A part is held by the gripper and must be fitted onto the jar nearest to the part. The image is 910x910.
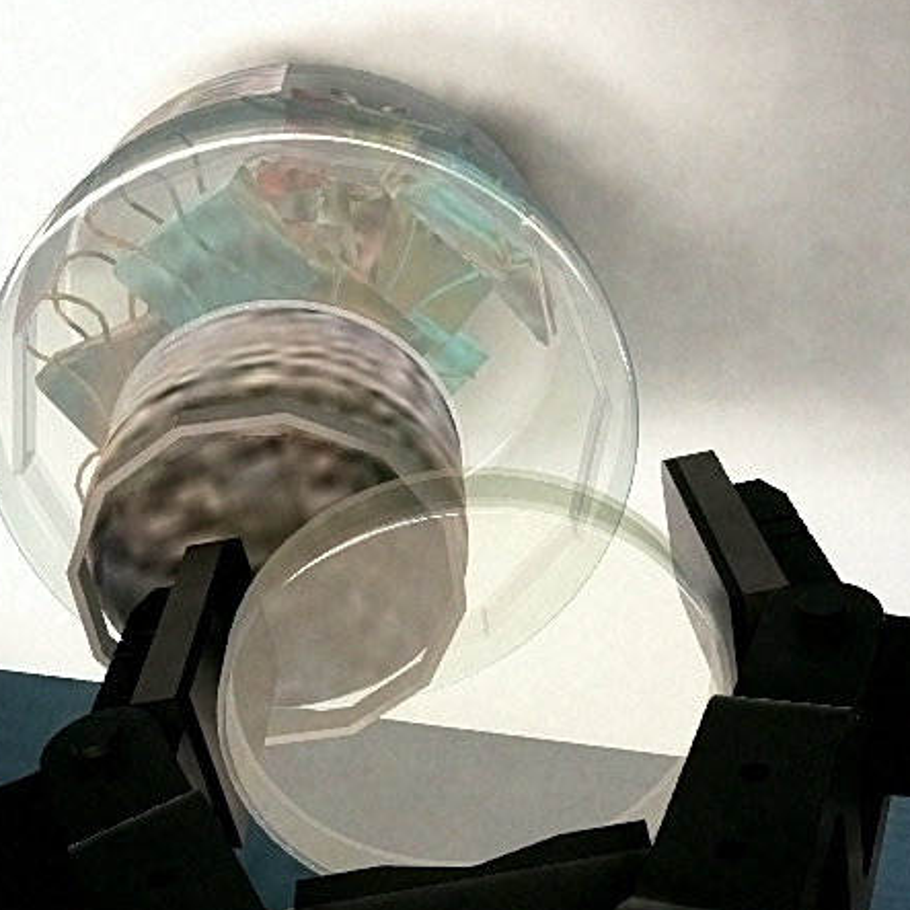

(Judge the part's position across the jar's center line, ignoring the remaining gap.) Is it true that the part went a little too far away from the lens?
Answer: No

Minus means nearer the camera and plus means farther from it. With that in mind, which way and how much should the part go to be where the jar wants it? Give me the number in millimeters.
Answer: +2 mm

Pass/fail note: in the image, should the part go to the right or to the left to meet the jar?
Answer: To the left

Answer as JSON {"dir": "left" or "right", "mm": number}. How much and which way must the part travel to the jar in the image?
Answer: {"dir": "left", "mm": 26}

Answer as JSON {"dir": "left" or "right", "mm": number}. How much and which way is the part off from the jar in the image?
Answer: {"dir": "right", "mm": 26}
